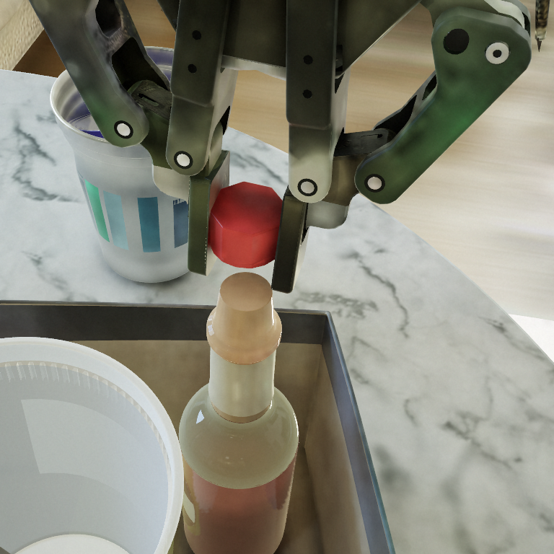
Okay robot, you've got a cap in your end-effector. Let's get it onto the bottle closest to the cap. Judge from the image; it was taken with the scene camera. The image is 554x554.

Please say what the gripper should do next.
Move the cap 7.5 mm towards the camera. Then slide it straight on.
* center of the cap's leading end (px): (246, 241)
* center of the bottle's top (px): (246, 290)
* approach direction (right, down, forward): [-0.06, 0.68, 0.73]
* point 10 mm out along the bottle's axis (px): (247, 270)
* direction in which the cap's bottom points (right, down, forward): [-0.07, 0.67, 0.74]
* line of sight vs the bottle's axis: 42.0°
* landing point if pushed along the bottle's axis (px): (244, 274)
